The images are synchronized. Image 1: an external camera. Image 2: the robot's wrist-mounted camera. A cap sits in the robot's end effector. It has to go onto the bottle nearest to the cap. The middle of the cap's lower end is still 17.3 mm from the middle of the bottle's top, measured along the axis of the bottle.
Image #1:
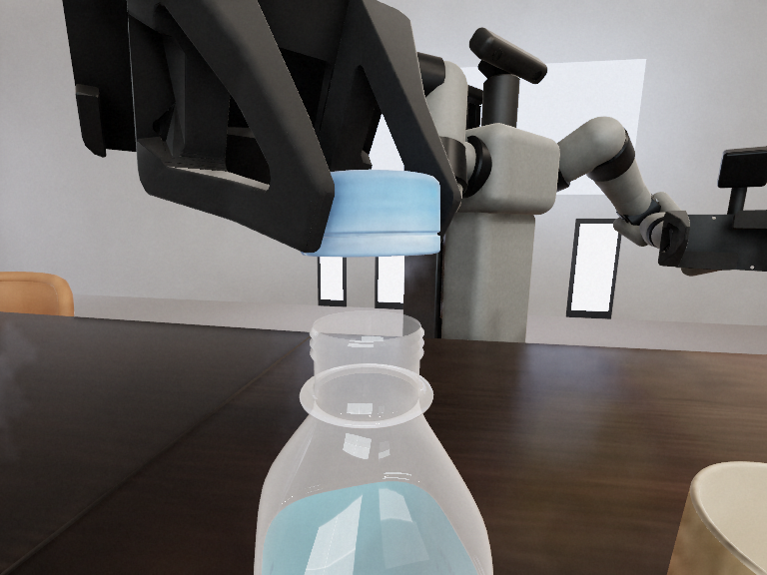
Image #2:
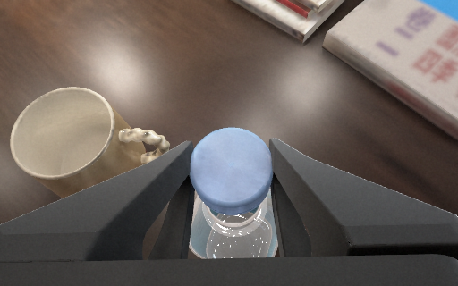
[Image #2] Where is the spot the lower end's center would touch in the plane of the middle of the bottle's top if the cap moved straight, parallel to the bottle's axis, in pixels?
[234, 189]

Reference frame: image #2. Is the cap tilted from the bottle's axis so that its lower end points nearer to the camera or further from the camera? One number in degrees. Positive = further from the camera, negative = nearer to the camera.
3

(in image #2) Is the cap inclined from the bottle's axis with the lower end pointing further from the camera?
yes

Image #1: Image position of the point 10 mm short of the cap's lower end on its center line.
[369, 207]

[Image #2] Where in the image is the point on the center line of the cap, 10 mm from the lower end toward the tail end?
[231, 169]

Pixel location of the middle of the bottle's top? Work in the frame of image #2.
[233, 194]

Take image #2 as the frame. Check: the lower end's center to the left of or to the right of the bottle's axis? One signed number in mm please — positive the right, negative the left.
0.6

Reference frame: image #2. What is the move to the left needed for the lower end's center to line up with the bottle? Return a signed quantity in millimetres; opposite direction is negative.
0.6

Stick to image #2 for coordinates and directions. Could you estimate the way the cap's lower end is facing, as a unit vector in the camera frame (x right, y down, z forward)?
[0.05, 0.39, 0.92]

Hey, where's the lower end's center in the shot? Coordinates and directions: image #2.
[232, 177]

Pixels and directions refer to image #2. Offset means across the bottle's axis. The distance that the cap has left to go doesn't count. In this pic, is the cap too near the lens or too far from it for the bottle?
Too far

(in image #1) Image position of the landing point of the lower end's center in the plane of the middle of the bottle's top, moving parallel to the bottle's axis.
[370, 328]

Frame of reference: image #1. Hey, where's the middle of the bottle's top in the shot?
[367, 325]

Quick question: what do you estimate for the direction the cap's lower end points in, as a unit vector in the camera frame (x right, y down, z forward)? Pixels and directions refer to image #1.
[0.02, 0.99, 0.14]

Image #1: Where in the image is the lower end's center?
[370, 253]
